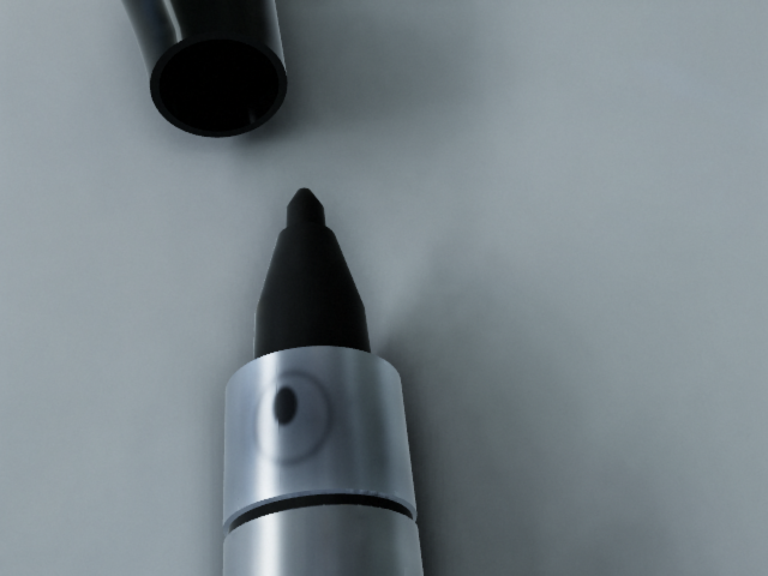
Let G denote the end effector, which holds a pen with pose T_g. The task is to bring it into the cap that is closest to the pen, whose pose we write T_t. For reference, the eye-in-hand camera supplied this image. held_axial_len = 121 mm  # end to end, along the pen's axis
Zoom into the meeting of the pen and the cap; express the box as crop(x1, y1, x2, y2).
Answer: crop(70, 0, 540, 470)
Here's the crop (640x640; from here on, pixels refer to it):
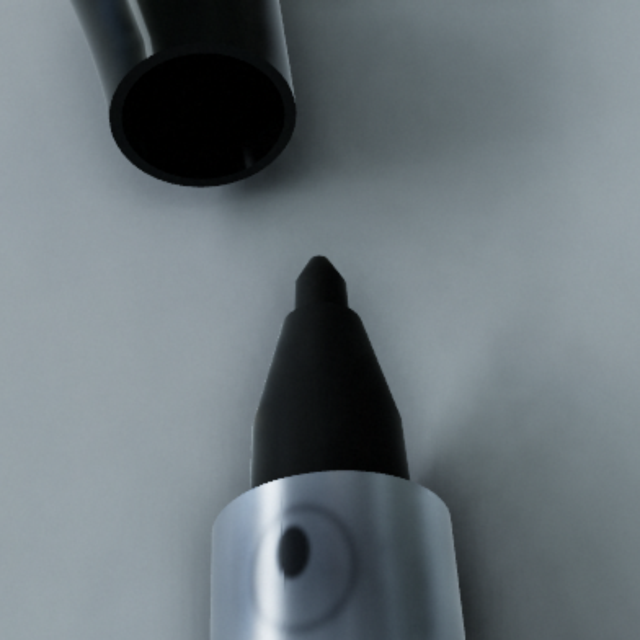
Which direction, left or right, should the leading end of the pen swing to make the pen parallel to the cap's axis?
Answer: left
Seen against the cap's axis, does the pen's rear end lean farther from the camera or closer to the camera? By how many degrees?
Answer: 0°
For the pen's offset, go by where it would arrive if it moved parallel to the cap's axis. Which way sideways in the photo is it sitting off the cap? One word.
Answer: right
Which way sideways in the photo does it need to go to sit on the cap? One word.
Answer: left
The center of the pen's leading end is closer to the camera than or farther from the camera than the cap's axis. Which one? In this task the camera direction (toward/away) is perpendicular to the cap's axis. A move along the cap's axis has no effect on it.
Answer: farther
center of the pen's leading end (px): [318, 259]
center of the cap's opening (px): [204, 119]
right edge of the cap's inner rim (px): [284, 106]
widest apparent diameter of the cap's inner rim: 163 px
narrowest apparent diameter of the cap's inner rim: 125 px
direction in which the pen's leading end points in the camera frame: [-0.10, -0.82, 0.57]
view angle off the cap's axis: 41°
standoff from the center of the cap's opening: 17.2 mm
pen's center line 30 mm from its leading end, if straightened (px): [398, 613]
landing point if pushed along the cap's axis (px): [285, 112]
